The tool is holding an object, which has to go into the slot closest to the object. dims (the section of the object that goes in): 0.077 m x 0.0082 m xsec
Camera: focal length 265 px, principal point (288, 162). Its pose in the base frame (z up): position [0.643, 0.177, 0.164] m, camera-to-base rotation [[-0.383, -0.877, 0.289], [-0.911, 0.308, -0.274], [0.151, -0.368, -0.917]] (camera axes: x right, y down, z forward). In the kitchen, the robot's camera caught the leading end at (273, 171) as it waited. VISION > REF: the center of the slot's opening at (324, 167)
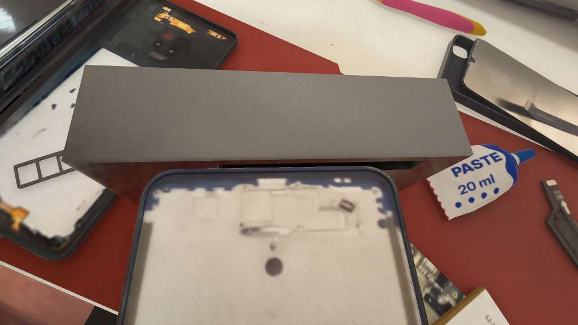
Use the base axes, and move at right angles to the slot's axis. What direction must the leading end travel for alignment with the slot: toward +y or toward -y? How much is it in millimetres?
19.7 mm -y
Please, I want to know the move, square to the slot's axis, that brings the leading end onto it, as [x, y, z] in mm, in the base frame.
[-6.5, -19.7, -10.2]
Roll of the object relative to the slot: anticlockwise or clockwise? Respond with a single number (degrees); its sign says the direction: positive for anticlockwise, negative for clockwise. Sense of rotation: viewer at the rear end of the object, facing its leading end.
4
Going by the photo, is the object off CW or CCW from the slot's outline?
It's off 4° CCW.
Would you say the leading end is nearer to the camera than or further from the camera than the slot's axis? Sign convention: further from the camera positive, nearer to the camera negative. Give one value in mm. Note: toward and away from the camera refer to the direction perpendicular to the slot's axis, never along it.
-14.6
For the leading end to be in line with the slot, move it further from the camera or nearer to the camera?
Further
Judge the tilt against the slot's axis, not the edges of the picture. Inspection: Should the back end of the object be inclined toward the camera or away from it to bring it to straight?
The back end should be inclined 4° away from the camera.
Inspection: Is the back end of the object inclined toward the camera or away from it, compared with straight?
The back end is inclined 4° toward the camera.
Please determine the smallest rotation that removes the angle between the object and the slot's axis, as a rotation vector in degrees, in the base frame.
[-1, -3, 2]
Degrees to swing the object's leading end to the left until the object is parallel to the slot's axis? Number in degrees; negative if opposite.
1
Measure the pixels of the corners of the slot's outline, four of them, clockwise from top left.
(216, 164), (425, 160), (410, 169), (219, 174)
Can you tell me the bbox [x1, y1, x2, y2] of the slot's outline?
[216, 160, 425, 174]
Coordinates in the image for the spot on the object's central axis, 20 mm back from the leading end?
(274, 234)
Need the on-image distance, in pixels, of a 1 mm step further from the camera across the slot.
0.9
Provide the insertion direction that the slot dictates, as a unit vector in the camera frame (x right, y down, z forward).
[-0.08, -0.93, 0.36]
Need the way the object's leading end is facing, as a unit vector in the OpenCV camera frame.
[-0.05, -0.90, 0.42]
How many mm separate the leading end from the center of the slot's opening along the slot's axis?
4.7 mm
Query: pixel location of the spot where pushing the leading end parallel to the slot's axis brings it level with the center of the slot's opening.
(272, 157)
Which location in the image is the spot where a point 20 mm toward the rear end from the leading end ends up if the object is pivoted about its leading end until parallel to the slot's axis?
(277, 234)
